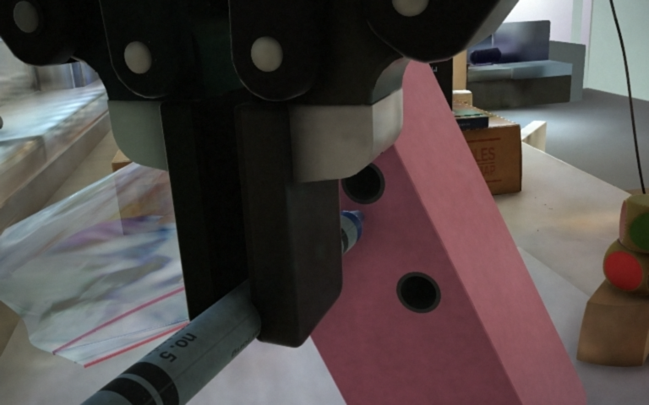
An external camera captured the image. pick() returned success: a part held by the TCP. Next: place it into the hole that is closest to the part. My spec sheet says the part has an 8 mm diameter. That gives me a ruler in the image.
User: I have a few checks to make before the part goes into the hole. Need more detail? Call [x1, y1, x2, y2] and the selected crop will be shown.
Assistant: [280, 130, 440, 290]
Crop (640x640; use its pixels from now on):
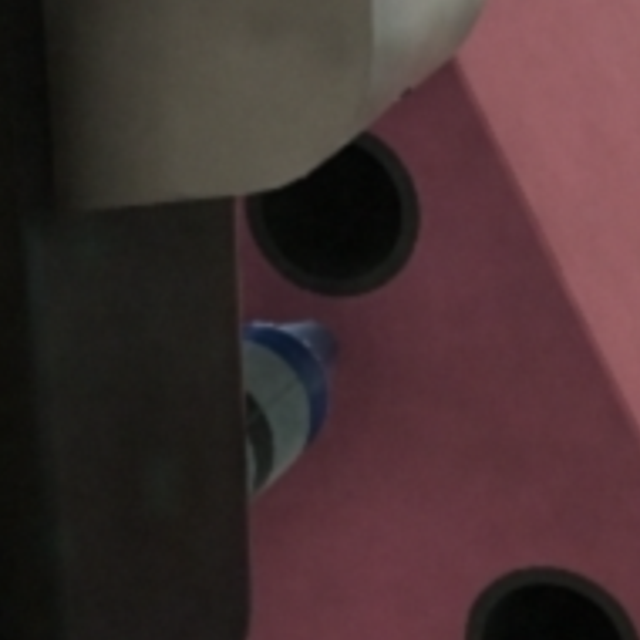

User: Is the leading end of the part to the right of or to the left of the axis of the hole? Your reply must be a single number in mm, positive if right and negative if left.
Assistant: 0.6

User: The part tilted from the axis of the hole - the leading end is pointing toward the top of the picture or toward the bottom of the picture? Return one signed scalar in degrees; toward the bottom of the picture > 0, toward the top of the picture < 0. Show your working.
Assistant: Leading end at (318, 344)
10 mm back along its center line: (259, 393)
If it were straight, that would be at (258, 403)
The difference has a component of 9.9 px toward the top of the picture
At about 16.64 px/mm, that's 9.9 / 16.64 = 0.6 mm
Its rear end leans asin(0.6 / 10) = 3° that way, so its leading end points toward the bottom of the picture
Answer: 3

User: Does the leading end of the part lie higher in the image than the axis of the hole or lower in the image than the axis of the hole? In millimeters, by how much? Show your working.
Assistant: Leading end at (318, 344), hole at (330, 209)
Gap along the axis ≈ 3.7 mm
Pushed straight in, it lands at (338, 324)
Its miss has a component of 113.6 px toward the bottom of the picture
Scale that way ≈ 15.72 px/mm
Offset = 113.6 / 15.72 = 7.2 mm
Answer: Lower, 7.2 mm

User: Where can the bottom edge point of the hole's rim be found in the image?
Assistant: (329, 279)

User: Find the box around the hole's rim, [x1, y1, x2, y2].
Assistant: [261, 137, 401, 280]

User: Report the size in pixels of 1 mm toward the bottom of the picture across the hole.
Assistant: 16.0

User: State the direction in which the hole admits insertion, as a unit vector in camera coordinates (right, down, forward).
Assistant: [0.38, -0.31, 0.87]

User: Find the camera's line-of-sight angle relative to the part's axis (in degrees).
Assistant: 25°

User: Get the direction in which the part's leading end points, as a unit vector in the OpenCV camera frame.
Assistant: [0.38, -0.26, 0.89]

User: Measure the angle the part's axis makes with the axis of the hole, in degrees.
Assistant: 3°
